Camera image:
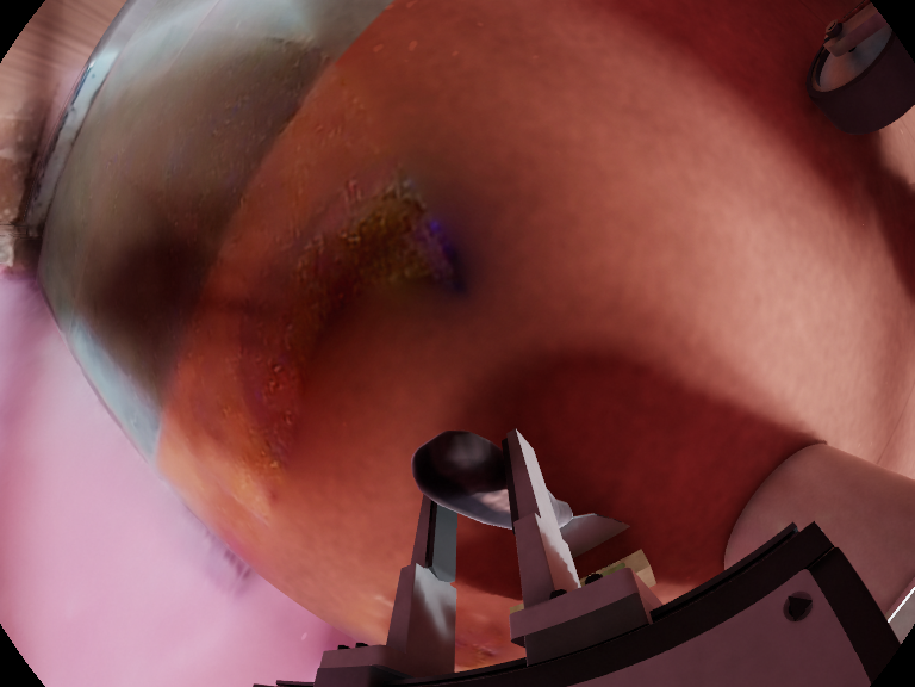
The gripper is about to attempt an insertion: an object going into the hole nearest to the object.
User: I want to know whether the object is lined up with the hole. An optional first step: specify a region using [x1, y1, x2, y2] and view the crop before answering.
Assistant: [390, 240, 770, 620]
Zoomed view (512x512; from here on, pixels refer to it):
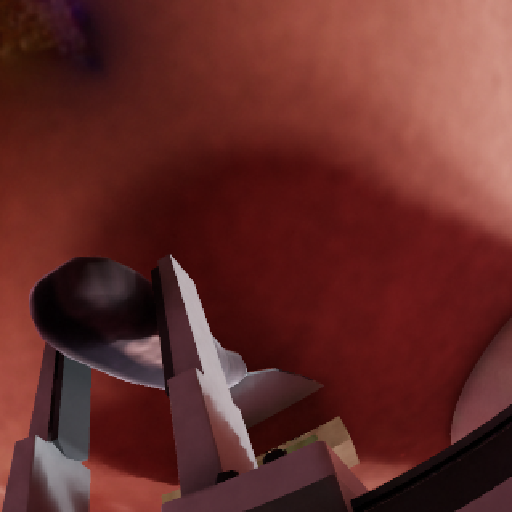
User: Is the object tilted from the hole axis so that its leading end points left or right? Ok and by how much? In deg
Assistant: Right, 8 degrees
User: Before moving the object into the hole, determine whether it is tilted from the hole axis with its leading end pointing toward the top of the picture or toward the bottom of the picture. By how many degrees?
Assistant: Up, 17 degrees
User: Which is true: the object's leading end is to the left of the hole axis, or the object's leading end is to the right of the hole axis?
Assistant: Right
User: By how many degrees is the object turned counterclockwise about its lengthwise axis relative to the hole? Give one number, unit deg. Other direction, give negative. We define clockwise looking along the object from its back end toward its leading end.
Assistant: -1
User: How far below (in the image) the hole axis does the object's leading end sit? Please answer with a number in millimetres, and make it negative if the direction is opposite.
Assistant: -20.5
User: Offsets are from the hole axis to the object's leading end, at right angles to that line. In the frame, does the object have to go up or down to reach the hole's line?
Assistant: It has to go down in the frame.
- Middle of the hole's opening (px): x=272, y=458
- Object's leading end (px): x=284, y=408
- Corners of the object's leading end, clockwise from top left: x=245, y=427, x=323, y=384, x=323, y=386, x=246, y=429
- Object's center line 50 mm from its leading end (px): x=254, y=394
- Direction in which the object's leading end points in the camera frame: [0.59, 0.57, 0.58]
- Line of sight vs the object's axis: 18 degrees
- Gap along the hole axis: 14.1 mm
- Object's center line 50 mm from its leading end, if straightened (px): x=259, y=363
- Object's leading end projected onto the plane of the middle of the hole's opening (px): x=290, y=418
